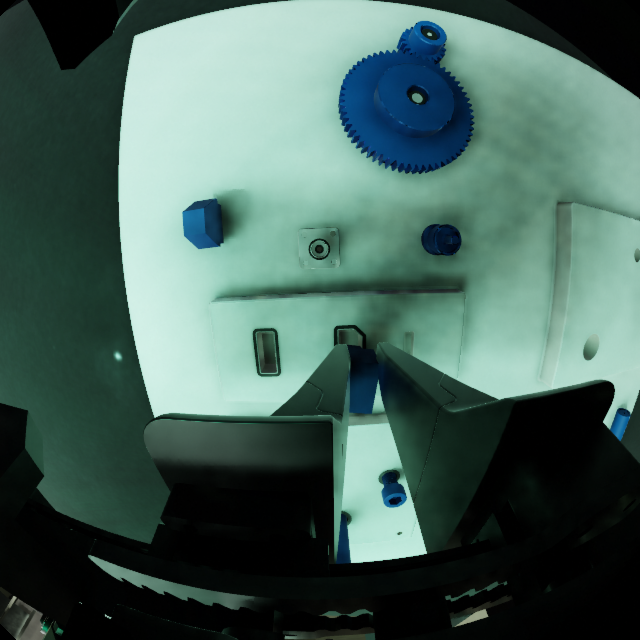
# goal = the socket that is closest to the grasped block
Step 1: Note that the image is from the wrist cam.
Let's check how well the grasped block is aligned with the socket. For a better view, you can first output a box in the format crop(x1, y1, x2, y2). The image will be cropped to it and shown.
crop(280, 290, 400, 410)
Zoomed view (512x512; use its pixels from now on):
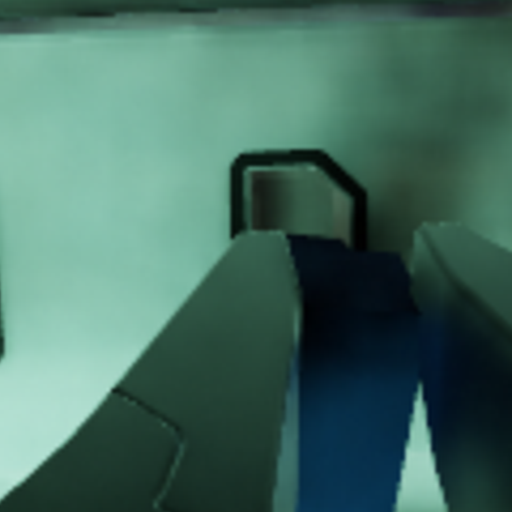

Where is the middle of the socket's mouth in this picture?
(300, 255)

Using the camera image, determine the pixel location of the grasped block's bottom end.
(312, 311)

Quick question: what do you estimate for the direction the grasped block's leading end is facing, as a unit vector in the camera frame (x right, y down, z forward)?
[0.00, -0.23, 0.97]

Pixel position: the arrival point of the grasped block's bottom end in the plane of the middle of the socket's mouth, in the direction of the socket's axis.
(312, 308)

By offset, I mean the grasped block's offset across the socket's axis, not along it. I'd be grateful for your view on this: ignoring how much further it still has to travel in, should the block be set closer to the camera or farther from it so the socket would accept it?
closer

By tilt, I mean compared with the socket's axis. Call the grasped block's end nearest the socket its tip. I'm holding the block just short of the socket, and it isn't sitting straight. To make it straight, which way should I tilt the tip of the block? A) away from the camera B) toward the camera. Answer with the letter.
B

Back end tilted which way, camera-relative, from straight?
Toward the camera.
